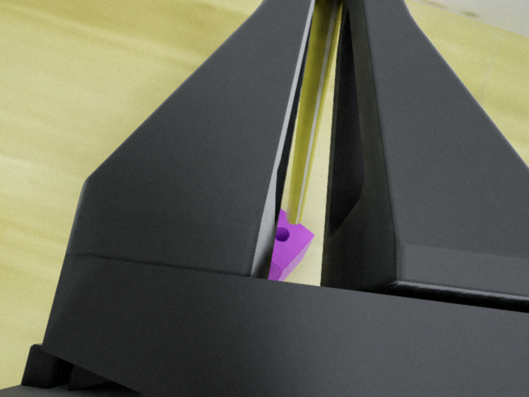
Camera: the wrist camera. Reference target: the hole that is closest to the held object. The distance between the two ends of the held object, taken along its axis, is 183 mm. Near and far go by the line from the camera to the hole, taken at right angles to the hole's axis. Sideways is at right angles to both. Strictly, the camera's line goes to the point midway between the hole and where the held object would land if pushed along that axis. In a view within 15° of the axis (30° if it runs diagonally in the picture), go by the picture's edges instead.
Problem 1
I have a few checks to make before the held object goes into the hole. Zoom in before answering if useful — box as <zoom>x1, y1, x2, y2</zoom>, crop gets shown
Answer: <zoom>220, 160, 340, 280</zoom>
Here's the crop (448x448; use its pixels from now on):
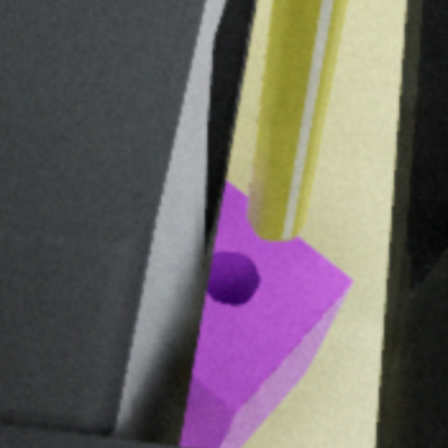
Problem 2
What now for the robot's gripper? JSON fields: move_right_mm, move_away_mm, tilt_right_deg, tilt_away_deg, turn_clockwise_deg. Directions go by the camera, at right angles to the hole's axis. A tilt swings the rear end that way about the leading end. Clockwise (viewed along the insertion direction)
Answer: {"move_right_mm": -2.9, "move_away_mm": 4.3, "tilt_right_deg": 6, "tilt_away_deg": 5, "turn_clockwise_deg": 0}
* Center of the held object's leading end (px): x=276, y=215
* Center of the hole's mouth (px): x=229, y=277
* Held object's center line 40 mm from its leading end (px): x=303, y=44
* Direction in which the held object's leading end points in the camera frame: [-0.01, 0.49, 0.87]
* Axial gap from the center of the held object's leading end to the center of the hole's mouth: 27.3 mm
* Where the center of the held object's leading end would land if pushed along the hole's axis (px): x=239, y=310
